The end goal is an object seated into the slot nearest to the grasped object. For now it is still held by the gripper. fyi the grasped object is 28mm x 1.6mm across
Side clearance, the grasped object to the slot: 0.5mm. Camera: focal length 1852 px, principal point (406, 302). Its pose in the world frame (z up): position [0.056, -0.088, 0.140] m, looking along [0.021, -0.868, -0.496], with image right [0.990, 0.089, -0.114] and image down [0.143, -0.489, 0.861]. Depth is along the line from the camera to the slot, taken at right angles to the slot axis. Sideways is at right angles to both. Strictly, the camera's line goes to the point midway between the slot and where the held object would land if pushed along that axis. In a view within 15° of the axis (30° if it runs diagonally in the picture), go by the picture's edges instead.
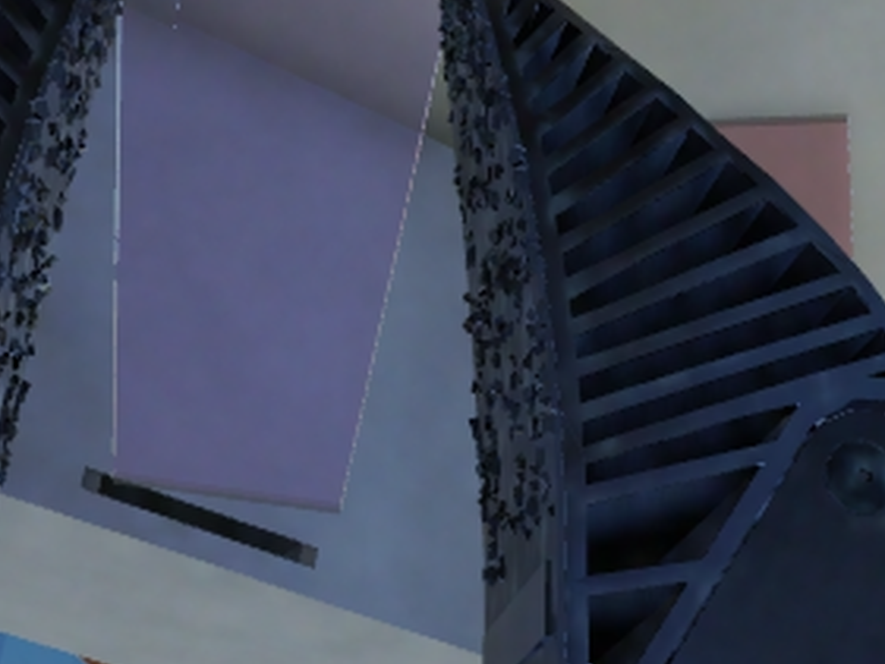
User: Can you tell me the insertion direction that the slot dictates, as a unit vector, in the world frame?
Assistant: [-0.45, -0.89, 0.00]
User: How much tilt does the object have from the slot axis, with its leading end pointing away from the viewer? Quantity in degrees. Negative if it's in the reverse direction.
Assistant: +13
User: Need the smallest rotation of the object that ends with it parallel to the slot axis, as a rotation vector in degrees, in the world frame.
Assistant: [6, -3, -25]
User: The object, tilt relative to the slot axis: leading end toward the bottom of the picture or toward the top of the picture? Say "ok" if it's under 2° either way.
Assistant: down
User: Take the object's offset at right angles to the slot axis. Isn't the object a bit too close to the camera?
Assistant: Yes
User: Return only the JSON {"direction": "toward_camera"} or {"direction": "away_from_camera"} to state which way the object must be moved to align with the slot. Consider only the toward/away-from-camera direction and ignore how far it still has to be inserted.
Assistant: {"direction": "away_from_camera"}
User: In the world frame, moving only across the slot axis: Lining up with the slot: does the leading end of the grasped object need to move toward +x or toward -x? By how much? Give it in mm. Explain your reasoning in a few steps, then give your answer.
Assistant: Move toward the bottom of the picture ≈ 1.1 mm, along [0.65, -0.33, 0.68]
Move away from the viewer ≈ 2.0 mm, along [0.61, -0.31, -0.73]
x: 1.1 × 0.65 + 2.0 × 0.61 = 1.9 mm
Final answer: 1.9 mm +x
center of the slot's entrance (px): (203, 519)
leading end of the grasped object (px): (227, 493)
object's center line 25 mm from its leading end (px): (239, 383)
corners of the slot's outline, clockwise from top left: (102, 473), (302, 543), (299, 562), (98, 492)
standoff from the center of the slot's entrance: 11.4 mm
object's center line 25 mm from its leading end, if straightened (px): (327, 428)
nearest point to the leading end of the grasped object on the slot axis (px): (243, 492)
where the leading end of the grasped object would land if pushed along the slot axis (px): (186, 519)
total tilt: 26°
